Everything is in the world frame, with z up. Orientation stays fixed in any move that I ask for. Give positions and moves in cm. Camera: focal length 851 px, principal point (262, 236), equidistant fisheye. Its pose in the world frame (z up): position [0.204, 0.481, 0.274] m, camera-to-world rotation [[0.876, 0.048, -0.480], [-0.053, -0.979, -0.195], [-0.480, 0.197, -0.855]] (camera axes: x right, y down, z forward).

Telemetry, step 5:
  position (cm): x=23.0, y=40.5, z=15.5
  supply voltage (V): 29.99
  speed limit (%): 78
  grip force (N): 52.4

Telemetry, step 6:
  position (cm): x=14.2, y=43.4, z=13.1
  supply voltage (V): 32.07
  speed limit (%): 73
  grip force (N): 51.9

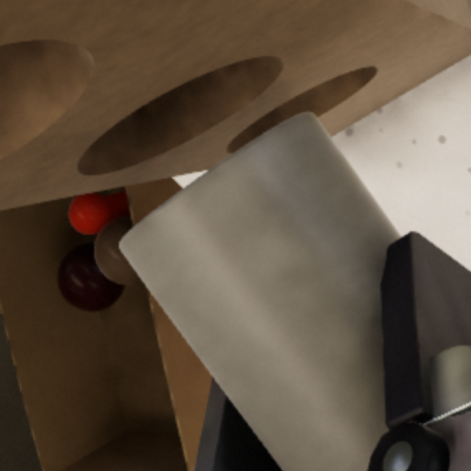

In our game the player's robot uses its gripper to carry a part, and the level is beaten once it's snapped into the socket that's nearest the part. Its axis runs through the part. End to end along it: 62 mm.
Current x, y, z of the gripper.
x=14.2, y=43.4, z=13.1
